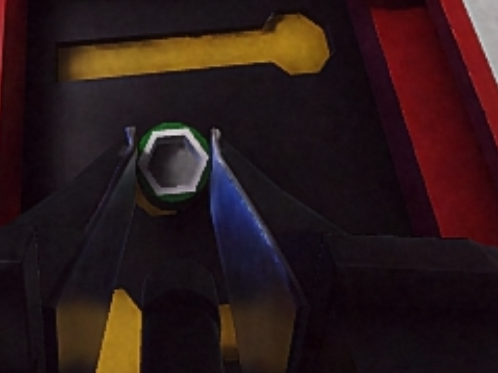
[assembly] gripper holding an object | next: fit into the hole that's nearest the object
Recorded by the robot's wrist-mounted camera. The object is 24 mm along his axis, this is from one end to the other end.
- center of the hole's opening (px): [162, 176]
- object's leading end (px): [171, 175]
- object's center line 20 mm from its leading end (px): [172, 163]
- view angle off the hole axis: 5 deg

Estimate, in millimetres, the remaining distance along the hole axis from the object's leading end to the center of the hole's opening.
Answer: Unclear when looking along the axis: probably 1 to 17 mm. A look from the side would settle it.
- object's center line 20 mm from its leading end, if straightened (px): [171, 169]
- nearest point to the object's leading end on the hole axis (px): [162, 175]
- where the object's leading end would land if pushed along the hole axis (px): [171, 177]

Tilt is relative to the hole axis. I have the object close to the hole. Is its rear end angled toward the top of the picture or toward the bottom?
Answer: Top

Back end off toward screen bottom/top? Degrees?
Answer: Toward screen top, 5°

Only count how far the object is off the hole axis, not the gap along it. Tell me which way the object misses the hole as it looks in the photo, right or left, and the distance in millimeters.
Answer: Right, 3.0 millimeters

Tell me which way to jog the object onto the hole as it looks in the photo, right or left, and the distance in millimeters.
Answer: Left, 3.0 millimeters

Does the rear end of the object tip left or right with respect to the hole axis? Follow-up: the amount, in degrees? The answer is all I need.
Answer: right, 1 deg
